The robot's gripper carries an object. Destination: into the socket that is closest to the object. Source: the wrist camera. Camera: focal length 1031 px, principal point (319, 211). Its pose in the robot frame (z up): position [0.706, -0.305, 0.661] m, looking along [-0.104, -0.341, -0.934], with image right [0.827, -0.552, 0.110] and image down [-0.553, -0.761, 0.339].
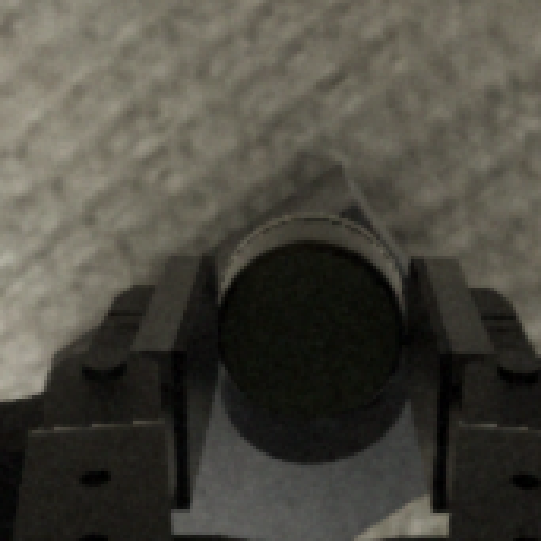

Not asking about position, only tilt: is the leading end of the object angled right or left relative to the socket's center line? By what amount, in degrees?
5.1° right

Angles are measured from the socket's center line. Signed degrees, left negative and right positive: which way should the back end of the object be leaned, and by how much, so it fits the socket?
+5.1°

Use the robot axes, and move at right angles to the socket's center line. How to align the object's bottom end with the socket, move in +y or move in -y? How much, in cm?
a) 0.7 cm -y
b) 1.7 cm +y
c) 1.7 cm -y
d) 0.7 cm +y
c

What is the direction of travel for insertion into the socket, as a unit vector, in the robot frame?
[0.00, 0.00, -1.00]

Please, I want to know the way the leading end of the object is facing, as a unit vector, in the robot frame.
[0.03, -0.16, -0.99]

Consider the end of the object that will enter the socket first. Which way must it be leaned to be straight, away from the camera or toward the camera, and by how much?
Toward the camera, 7.8°

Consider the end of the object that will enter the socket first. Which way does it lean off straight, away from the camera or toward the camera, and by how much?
Away from the camera, 7.8°

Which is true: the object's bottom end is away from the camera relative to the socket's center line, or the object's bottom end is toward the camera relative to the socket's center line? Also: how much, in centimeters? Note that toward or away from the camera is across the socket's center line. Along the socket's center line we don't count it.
1.9 cm toward

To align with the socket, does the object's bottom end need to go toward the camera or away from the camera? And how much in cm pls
1.9 cm away

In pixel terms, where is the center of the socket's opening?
(317, 381)

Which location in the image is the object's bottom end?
(311, 300)

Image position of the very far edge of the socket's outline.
(335, 461)

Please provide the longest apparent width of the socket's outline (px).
193

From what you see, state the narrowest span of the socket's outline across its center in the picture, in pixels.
169

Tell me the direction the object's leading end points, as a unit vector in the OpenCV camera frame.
[0.00, -0.23, 0.97]

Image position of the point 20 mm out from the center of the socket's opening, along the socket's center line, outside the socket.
(330, 440)

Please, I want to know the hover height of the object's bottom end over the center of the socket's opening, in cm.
0.5

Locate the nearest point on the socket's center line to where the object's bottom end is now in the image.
(320, 395)

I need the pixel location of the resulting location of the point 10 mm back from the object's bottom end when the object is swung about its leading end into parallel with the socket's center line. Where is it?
(317, 325)

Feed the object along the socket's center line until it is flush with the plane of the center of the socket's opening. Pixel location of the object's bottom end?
(308, 287)
